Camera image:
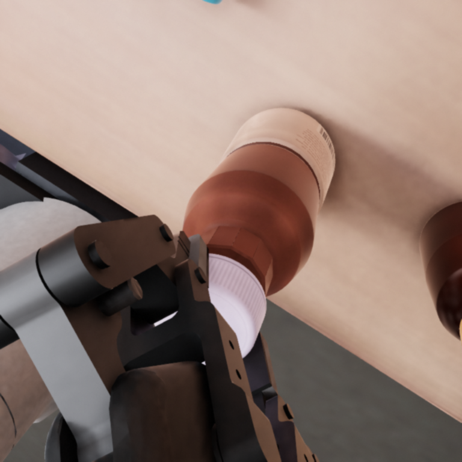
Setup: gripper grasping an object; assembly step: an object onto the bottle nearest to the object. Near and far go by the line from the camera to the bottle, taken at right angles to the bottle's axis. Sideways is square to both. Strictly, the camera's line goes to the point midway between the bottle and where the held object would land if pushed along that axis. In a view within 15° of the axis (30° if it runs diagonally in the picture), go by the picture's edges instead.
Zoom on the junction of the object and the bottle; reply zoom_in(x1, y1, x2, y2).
zoom_in(140, 230, 320, 410)
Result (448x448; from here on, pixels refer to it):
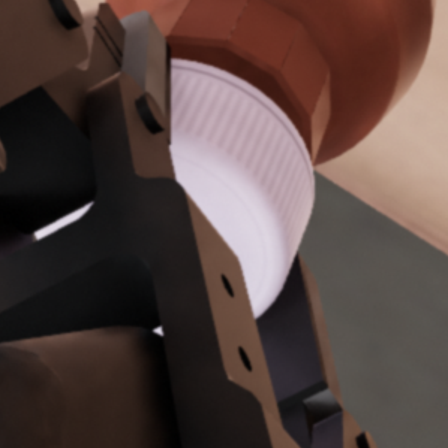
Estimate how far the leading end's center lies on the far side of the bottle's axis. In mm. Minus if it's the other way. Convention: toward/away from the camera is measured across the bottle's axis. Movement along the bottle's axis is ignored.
5.7
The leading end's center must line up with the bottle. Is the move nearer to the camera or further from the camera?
Nearer
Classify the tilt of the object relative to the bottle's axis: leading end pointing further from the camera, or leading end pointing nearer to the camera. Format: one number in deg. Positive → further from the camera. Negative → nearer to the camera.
-1
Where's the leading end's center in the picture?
[190, 164]
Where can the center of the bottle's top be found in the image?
[204, 131]
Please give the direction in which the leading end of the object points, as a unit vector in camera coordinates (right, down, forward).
[0.26, -0.48, 0.84]
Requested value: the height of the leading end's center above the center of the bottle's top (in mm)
2.1 mm
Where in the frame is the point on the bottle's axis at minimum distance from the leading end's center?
[200, 138]
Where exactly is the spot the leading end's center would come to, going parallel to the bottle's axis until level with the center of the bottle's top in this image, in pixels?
[193, 156]
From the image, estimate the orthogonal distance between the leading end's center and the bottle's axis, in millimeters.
5.7 mm
